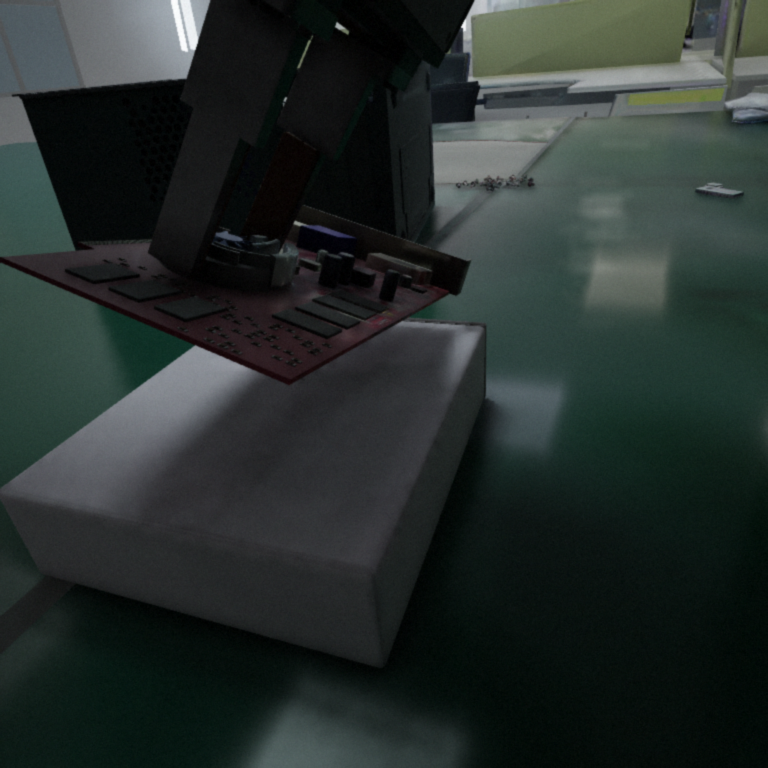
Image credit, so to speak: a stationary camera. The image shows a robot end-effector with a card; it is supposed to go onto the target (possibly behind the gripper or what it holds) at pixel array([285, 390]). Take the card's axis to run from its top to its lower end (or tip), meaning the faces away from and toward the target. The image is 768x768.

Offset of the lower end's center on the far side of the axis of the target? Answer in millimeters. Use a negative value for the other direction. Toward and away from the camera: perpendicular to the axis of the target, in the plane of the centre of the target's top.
2
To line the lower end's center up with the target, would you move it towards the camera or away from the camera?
towards
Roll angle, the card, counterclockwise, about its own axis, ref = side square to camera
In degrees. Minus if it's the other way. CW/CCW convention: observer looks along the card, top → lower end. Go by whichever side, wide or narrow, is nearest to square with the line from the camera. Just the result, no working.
-26
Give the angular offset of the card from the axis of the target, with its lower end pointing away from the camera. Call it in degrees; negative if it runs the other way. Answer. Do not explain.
-2
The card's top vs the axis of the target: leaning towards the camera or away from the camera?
away
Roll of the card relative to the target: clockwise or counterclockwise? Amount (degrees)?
1 deg clockwise
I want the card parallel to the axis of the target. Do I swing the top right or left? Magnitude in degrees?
21 deg left
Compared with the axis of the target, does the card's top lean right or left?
right
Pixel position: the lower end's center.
[285, 279]
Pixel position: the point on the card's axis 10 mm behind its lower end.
[290, 255]
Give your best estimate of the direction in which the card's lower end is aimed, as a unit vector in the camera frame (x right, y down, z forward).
[-0.26, 0.89, 0.38]
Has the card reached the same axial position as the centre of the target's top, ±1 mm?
no
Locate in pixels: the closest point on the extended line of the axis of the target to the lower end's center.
[264, 284]
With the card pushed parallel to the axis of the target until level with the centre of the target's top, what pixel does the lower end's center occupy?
[303, 384]
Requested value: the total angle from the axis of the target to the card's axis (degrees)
21
